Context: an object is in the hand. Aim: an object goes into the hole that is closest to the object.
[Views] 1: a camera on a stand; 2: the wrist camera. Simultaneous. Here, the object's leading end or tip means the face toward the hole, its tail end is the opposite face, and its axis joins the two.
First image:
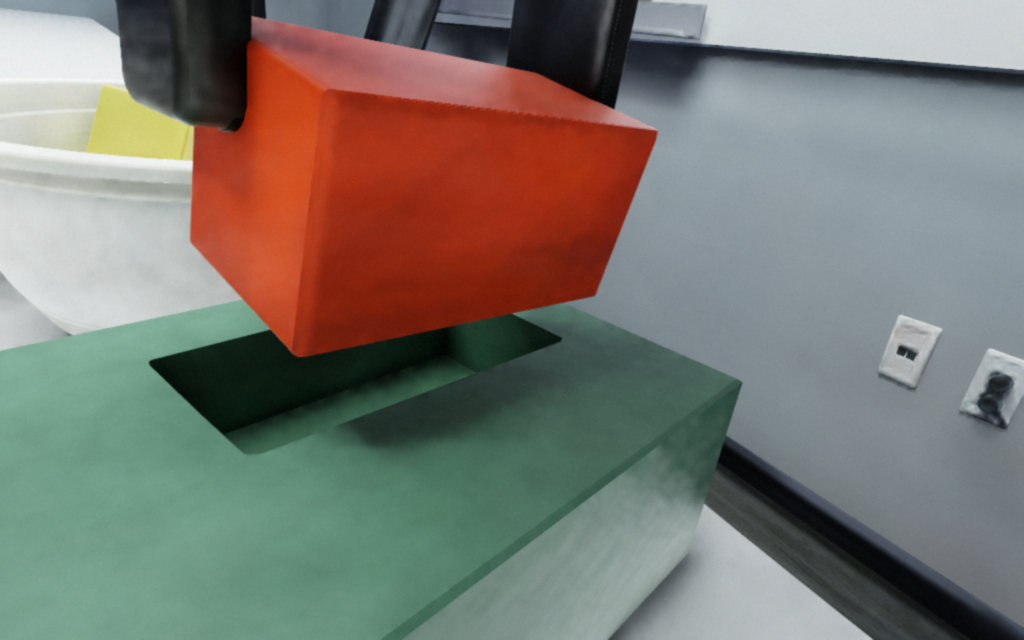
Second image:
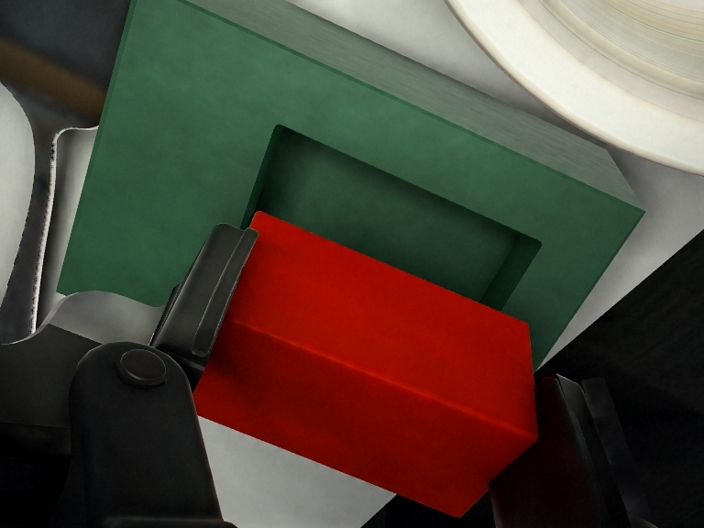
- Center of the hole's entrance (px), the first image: [380, 349]
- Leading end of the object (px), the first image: [422, 275]
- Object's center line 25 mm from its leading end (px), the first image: [463, 115]
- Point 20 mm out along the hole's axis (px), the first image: [383, 235]
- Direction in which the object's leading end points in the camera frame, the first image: [-0.30, 0.83, 0.48]
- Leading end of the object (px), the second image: [368, 313]
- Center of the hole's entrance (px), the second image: [380, 247]
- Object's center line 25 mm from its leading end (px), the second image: [351, 408]
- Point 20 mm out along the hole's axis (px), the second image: [371, 292]
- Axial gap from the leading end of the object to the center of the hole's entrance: 15.5 mm
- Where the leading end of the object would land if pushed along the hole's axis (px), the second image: [375, 278]
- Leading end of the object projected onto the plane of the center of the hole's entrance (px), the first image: [417, 362]
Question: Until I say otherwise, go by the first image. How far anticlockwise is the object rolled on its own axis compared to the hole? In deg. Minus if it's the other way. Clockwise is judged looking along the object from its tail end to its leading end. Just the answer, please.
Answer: -1
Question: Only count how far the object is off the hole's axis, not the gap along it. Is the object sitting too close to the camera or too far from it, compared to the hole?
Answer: Too close
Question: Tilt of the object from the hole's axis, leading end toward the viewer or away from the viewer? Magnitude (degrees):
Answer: Away, 7°
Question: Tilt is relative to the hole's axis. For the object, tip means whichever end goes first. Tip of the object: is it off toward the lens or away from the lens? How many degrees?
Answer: Away from the lens, 7°
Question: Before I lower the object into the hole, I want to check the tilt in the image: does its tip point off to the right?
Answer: No
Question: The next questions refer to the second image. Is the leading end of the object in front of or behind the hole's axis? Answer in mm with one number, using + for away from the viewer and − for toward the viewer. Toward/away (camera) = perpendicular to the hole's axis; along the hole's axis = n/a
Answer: +7.6
